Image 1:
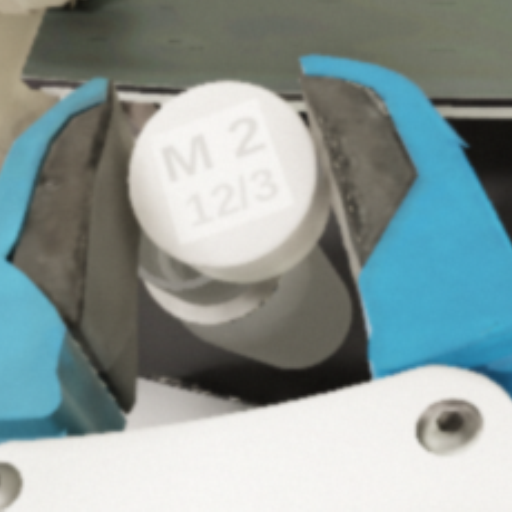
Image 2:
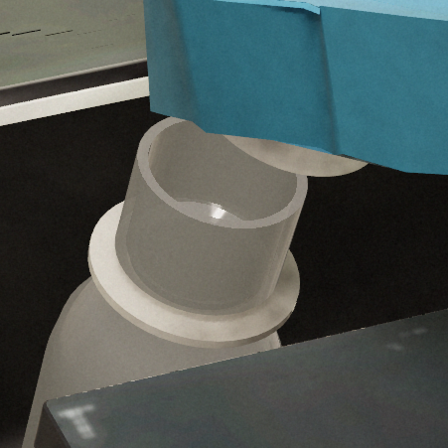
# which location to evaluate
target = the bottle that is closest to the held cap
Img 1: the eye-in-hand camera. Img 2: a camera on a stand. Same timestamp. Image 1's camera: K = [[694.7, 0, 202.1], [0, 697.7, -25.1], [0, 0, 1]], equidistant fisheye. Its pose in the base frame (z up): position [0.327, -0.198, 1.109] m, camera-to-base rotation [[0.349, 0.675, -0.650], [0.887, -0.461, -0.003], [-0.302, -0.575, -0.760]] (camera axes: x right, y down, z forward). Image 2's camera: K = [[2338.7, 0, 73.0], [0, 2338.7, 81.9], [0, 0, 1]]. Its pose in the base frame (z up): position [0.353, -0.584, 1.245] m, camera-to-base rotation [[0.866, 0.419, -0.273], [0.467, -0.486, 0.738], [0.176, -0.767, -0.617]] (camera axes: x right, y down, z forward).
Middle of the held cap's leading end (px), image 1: [244, 196]
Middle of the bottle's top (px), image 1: [181, 223]
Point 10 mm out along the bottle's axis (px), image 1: [167, 211]
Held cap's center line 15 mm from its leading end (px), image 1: [231, 183]
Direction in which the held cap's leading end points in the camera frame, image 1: [0.24, 0.48, 0.84]
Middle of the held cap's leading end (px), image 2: [288, 102]
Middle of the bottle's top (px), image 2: [222, 168]
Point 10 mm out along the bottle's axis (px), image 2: [233, 131]
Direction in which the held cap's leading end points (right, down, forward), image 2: [-0.30, 0.71, 0.64]
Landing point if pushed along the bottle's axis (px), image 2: [279, 132]
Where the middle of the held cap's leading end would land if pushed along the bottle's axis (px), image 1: [252, 206]

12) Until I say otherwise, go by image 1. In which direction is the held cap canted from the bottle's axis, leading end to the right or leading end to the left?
Left

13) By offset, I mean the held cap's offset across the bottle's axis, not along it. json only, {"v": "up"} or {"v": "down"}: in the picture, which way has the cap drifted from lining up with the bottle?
{"v": "up"}

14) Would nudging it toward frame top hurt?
Yes

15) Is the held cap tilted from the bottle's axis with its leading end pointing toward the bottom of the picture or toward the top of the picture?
Up

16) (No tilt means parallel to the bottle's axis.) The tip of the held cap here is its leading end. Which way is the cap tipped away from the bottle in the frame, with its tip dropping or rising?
rising

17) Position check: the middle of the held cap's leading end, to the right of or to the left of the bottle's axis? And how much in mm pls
18.6 mm right

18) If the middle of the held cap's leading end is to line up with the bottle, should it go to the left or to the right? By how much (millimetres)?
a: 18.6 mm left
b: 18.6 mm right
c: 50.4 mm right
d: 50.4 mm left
a
